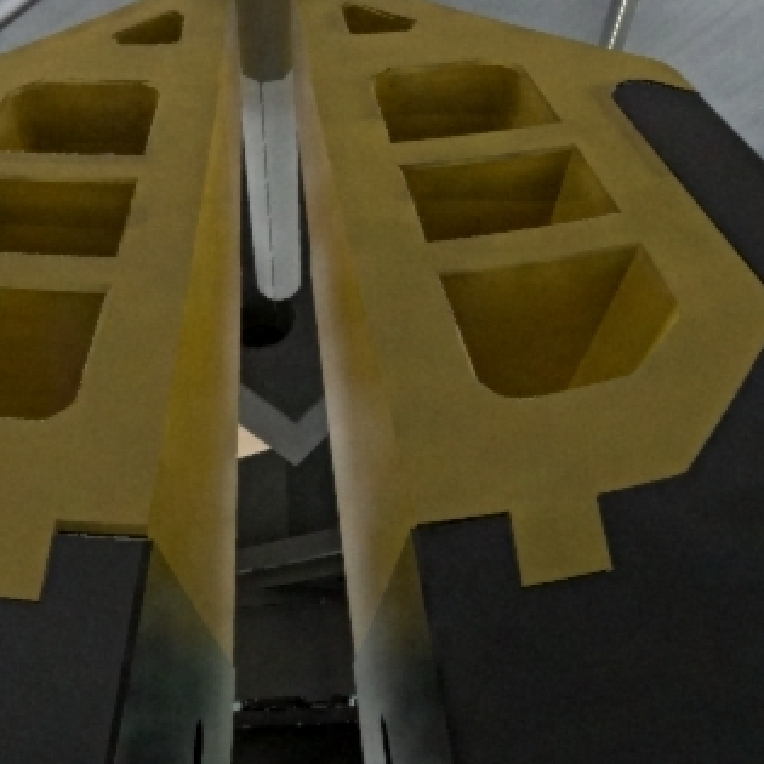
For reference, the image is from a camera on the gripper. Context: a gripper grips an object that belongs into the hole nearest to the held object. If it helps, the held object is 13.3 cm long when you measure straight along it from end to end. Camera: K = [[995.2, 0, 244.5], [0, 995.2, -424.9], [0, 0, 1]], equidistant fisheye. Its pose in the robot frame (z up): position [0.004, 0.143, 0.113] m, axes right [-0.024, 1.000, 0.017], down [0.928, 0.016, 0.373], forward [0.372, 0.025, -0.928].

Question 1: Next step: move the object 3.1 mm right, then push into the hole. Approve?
No. That move goes the wrong way. Move the object 3.1 mm left. Then guide it straight in.

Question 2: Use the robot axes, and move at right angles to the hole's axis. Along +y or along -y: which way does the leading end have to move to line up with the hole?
-y

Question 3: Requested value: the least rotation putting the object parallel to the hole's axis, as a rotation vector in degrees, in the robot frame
[0, 0, -1]

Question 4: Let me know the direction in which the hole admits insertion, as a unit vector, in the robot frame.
[1.00, 0.06, 0.00]

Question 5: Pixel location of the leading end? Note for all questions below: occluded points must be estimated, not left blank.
(278, 284)

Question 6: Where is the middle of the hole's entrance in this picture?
(257, 316)

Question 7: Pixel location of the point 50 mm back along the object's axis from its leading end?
(265, 48)

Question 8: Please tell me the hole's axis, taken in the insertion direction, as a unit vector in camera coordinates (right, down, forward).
[0.04, 0.93, 0.37]

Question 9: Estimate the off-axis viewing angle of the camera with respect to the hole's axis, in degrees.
25°

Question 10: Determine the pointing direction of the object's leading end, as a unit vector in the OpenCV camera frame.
[0.05, 0.92, 0.38]

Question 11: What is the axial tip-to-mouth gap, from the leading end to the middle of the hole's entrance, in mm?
13.6 mm

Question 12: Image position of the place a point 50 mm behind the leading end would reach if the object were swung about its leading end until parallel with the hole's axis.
(270, 46)

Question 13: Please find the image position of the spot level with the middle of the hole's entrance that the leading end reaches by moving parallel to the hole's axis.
(280, 325)
